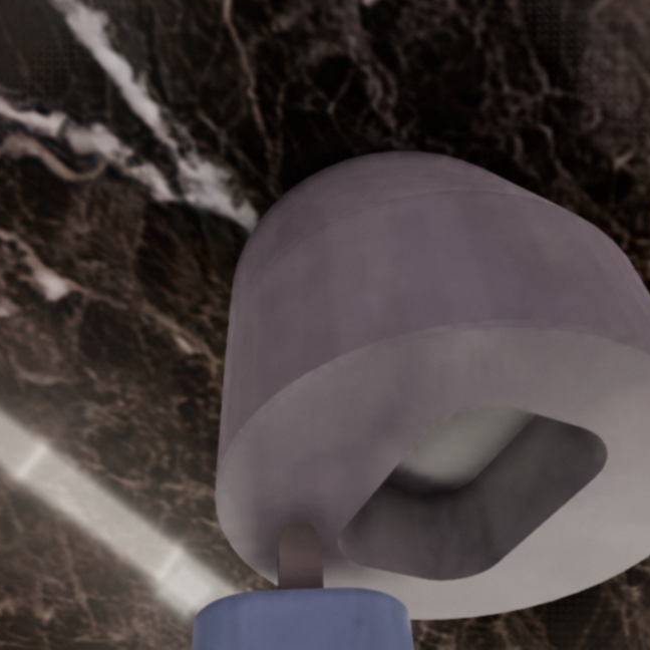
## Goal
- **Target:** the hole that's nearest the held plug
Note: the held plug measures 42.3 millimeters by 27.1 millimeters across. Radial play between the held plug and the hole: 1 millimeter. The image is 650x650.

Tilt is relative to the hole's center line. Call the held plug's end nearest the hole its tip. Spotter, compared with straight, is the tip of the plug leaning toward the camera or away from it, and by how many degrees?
Toward the camera, 3°
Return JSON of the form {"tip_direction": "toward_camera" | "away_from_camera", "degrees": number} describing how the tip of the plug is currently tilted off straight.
{"tip_direction": "toward_camera", "degrees": 3}
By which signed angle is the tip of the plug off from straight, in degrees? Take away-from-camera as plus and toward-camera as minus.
-3°
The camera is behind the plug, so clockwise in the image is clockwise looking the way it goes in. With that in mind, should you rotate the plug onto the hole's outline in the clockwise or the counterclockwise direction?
Rotate it in the clockwise direction.
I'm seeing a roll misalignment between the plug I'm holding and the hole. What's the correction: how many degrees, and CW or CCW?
25° CW
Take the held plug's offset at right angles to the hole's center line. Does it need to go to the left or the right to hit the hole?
right
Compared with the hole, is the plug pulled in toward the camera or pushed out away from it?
Pushed out
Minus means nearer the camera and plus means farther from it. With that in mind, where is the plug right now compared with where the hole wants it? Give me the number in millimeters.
+2 mm
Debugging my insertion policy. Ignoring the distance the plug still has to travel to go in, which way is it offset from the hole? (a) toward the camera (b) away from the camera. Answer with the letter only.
b
